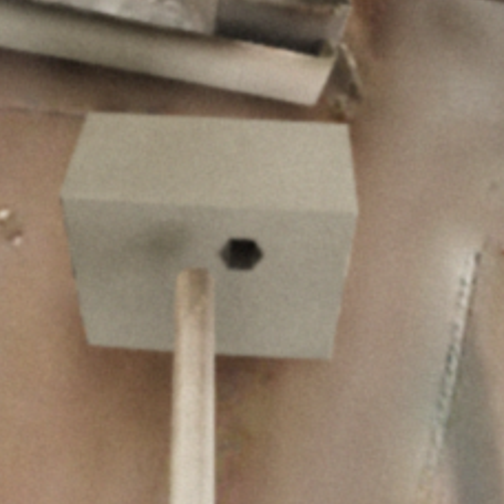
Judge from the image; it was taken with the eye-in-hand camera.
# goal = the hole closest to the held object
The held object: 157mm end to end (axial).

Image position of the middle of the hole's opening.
[240, 254]

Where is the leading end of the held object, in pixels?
[195, 277]

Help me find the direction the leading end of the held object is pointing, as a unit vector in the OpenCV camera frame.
[0.00, -0.75, 0.66]

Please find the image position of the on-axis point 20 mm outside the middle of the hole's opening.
[234, 356]

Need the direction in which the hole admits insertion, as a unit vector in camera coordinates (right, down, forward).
[0.07, -0.61, 0.79]

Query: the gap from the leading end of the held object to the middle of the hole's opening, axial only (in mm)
8.6

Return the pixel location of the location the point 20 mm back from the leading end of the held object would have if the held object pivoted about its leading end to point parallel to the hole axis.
[181, 389]

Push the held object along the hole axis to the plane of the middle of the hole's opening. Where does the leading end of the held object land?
[200, 236]

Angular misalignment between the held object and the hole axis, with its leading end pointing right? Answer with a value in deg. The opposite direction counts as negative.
-5

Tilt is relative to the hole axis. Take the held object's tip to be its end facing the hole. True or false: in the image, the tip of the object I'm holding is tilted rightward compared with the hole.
False

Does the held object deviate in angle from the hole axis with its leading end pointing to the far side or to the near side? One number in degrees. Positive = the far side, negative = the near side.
-11

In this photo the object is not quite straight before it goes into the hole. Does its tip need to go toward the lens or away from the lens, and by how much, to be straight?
Away from the lens, 11°

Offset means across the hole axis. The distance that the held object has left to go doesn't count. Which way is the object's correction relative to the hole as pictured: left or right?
Right

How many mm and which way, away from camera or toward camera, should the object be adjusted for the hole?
3.2 mm away from the camera.

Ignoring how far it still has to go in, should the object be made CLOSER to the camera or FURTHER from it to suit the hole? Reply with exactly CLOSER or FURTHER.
FURTHER

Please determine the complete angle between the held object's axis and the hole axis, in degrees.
12
